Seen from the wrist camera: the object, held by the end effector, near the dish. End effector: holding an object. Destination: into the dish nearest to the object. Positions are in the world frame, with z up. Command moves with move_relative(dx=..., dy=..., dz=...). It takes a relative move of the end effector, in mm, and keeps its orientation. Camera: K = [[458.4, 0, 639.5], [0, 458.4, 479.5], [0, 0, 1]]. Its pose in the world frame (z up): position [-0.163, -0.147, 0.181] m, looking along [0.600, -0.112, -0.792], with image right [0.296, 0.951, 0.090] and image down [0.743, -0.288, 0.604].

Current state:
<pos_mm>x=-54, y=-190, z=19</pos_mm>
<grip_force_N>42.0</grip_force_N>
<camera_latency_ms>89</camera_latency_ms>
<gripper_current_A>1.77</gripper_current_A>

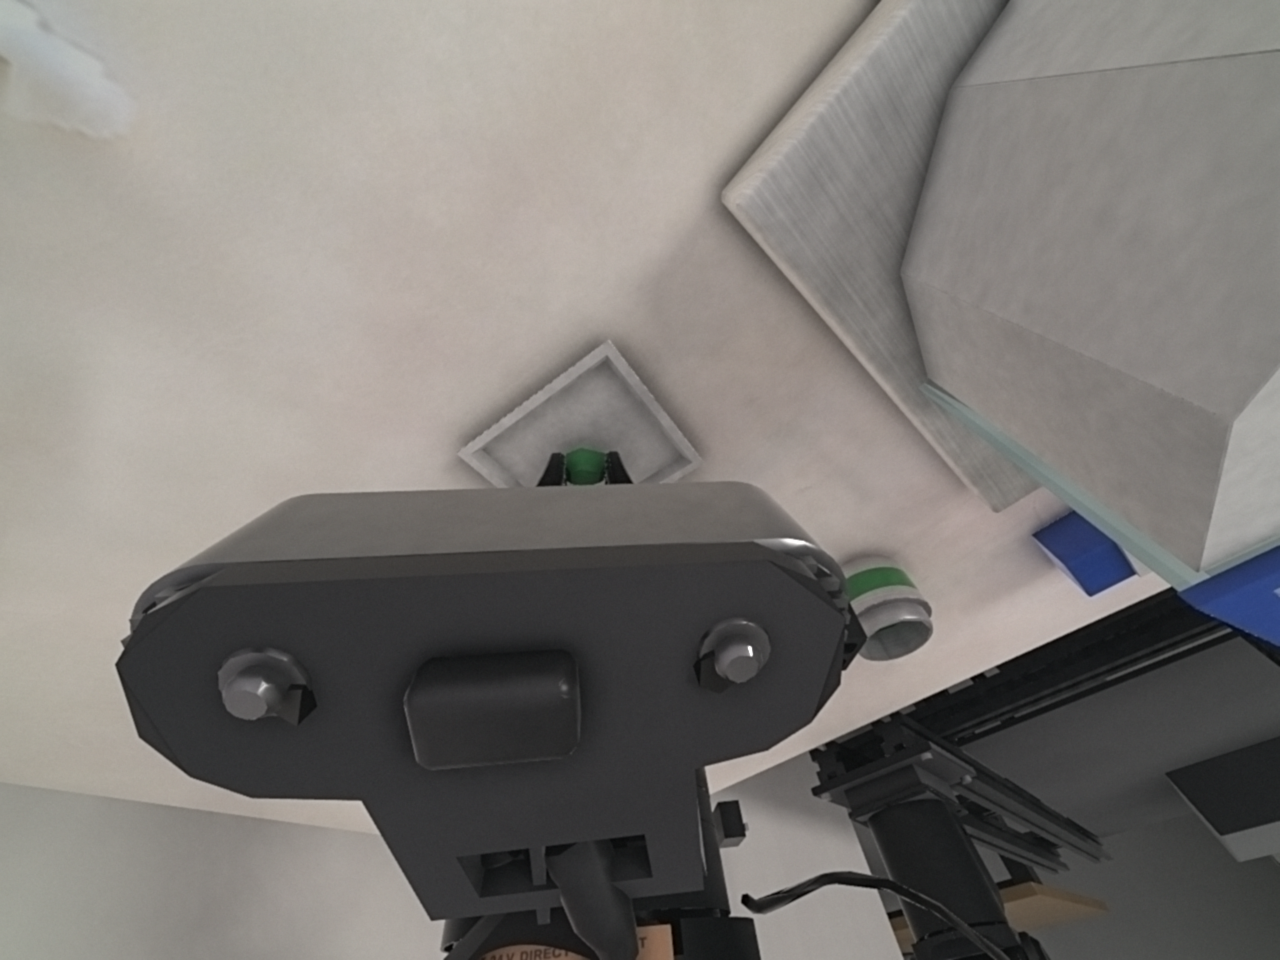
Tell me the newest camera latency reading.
89 ms
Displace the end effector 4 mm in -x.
move_relative(dx=-4, dy=0, dz=0)
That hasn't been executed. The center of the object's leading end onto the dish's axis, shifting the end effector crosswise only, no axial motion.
move_relative(dx=3, dy=-1, dz=0)
